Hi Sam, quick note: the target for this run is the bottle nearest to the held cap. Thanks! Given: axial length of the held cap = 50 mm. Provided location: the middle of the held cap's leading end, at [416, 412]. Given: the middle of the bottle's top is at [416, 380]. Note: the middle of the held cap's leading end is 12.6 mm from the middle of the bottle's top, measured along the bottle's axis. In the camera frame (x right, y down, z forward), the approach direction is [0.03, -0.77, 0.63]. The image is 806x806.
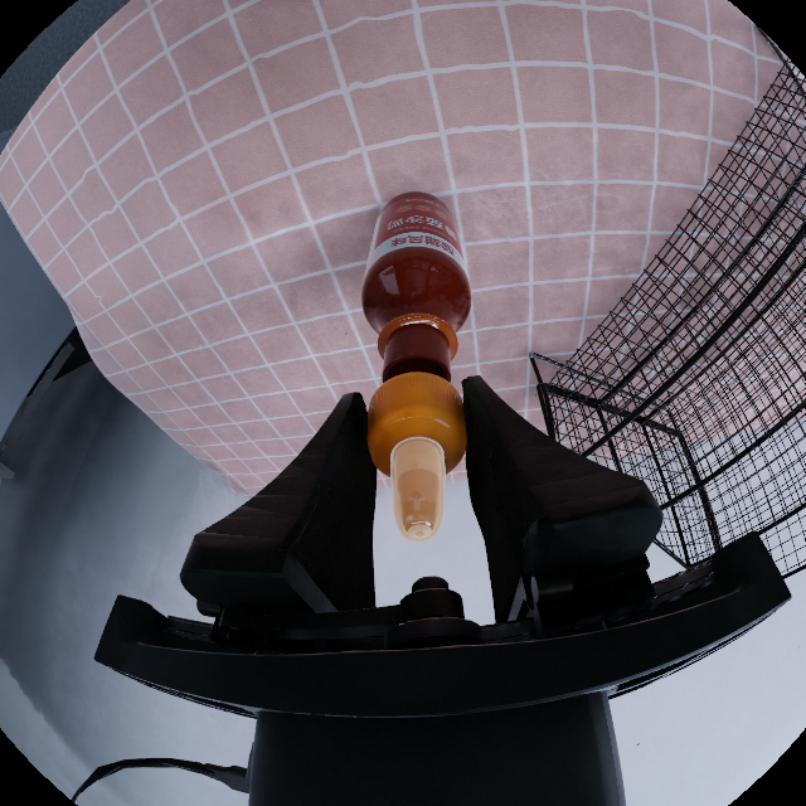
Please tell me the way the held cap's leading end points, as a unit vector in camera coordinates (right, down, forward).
[-0.01, -0.56, 0.83]
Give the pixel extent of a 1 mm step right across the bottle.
2.8
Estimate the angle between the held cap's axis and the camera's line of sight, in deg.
36
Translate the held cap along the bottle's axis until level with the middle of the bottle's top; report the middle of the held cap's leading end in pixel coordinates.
[416, 385]
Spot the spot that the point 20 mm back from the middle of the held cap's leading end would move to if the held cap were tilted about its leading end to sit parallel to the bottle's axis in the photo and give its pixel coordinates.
[415, 464]
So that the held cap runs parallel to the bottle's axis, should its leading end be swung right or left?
right
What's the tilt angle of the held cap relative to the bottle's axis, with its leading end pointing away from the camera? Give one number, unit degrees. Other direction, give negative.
16
